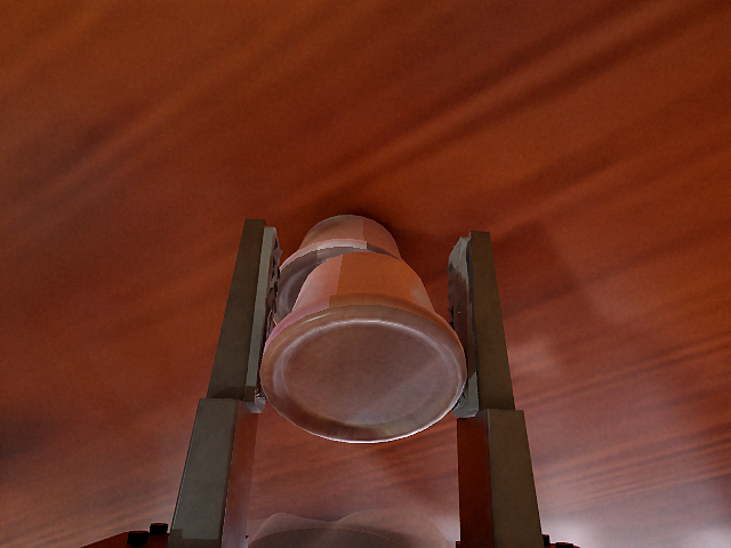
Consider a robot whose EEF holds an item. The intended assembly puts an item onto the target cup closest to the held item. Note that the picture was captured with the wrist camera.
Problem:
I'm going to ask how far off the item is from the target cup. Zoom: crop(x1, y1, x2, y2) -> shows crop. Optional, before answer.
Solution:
crop(220, 120, 560, 460)
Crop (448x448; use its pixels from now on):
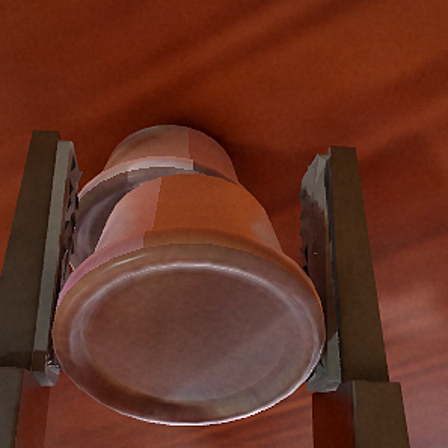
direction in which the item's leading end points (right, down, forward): [0.00, -0.61, 0.79]
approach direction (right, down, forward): [0.01, -0.62, 0.78]
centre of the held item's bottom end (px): (188, 237)
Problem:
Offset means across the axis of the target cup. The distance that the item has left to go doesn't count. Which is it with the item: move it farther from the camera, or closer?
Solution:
Move it farther from the camera, 11.4 mm.
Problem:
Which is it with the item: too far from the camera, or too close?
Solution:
Too close to the camera, 11.4 mm.
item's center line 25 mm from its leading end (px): (188, 346)
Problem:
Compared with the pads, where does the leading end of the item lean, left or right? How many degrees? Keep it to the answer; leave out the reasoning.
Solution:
0°
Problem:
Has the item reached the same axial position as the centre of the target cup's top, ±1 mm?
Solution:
no
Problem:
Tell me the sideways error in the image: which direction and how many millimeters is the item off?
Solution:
Right, 4.3 mm
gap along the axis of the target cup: 8.1 mm
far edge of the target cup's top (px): (162, 320)
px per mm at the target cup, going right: 4.9
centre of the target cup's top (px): (165, 252)
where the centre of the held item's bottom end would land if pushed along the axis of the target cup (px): (189, 209)
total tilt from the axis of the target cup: 1°
